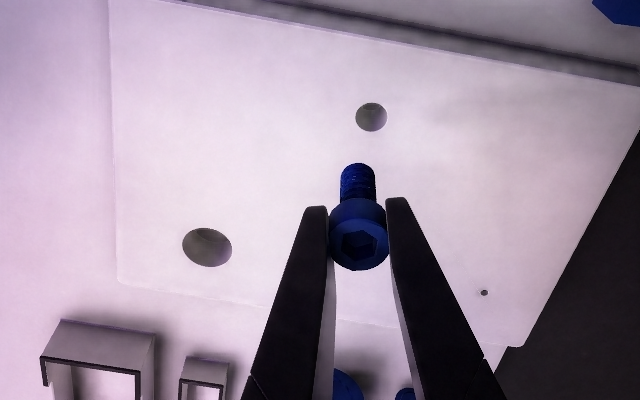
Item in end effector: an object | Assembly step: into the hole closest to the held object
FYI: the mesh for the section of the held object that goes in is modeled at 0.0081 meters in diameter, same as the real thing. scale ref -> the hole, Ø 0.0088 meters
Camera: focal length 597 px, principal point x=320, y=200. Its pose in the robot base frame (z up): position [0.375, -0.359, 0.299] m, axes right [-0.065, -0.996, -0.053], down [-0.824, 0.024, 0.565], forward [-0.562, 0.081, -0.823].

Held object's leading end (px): x=357, y=176
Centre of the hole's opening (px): x=371, y=117
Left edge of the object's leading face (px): x=340, y=177
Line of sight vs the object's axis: 28 degrees
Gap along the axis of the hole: 36 mm
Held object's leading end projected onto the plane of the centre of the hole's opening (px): x=357, y=109
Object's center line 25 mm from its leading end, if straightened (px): x=357, y=243
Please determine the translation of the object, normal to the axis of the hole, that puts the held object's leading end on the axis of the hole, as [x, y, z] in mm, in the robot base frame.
[-2.5, -3.8, 0.0]
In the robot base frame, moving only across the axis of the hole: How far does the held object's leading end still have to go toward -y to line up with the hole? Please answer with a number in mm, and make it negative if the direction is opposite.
4
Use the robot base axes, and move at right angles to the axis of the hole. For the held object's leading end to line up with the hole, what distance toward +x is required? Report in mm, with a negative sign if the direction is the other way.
-3
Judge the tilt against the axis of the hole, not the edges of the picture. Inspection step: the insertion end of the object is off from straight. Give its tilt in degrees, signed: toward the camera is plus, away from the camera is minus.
-4°
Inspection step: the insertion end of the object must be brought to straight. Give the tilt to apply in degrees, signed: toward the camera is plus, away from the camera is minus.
4°
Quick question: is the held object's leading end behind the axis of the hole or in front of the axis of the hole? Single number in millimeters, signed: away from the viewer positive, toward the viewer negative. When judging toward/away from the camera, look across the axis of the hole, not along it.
-3
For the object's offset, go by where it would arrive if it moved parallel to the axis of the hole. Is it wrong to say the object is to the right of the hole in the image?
Yes
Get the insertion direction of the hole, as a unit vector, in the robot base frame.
[0.00, 0.00, -1.00]
